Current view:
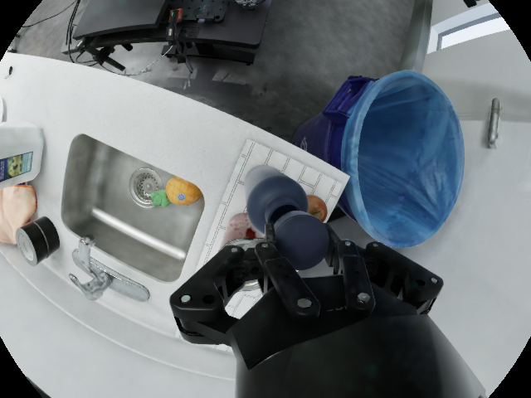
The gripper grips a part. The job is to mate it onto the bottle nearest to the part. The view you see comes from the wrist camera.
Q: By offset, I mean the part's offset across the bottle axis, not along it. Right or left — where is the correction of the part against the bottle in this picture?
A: Left
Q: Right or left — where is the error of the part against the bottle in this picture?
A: Right
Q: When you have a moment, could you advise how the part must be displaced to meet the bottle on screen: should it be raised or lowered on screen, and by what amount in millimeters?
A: Raised, 5.1 mm
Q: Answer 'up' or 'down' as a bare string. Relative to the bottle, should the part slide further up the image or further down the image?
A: up
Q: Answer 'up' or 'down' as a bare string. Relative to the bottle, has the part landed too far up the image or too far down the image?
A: down
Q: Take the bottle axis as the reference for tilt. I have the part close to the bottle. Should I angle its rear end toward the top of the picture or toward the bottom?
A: Bottom
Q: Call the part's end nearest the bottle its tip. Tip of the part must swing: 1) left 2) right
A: 1
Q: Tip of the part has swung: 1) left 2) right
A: 2
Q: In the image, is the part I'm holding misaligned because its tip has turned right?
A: Yes
